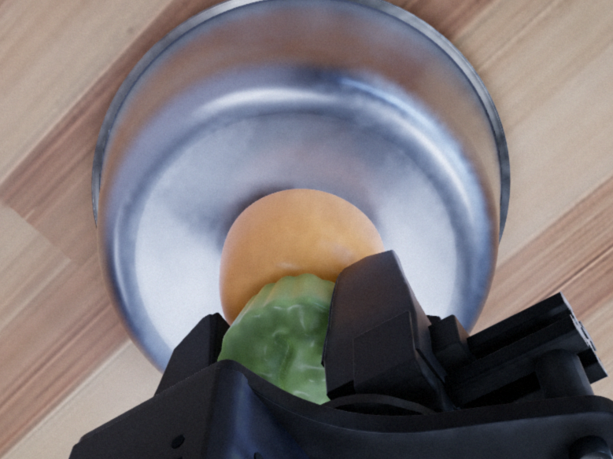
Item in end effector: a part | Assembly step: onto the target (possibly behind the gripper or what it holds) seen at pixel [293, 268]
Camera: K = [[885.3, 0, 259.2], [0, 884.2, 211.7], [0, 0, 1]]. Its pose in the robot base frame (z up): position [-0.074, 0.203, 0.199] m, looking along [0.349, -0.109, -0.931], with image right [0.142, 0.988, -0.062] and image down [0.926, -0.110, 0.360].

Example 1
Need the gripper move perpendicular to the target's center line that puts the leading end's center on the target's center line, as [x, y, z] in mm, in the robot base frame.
[4.2, -3.0, 0.0]
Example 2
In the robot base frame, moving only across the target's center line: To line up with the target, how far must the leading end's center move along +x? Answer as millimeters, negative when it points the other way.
+4.2
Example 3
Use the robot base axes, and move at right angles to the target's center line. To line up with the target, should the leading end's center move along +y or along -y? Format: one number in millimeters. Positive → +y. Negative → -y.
-3.0
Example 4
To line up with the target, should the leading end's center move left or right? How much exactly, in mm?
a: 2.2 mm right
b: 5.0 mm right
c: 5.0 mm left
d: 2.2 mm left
d
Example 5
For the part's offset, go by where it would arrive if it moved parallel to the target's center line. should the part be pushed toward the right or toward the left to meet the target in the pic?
toward the left
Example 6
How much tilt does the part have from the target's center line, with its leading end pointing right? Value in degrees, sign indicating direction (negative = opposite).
-1
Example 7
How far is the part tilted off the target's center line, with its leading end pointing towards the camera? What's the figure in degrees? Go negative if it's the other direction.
+8
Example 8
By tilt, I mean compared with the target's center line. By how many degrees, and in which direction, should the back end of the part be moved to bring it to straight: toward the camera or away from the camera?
8°, toward the camera
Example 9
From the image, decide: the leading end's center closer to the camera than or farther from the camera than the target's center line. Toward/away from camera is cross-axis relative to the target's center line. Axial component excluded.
Closer
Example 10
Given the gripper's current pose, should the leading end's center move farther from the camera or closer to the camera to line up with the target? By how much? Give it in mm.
Farther, 4.7 mm
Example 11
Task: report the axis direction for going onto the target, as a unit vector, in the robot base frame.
[0.00, 0.00, -1.00]
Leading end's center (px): (303, 257)
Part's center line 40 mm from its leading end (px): (302, 366)
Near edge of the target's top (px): (302, 91)
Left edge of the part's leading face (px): (223, 253)
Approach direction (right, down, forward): [0.06, -0.36, 0.93]
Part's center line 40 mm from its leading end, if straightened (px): (300, 343)
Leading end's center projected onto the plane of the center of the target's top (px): (303, 250)
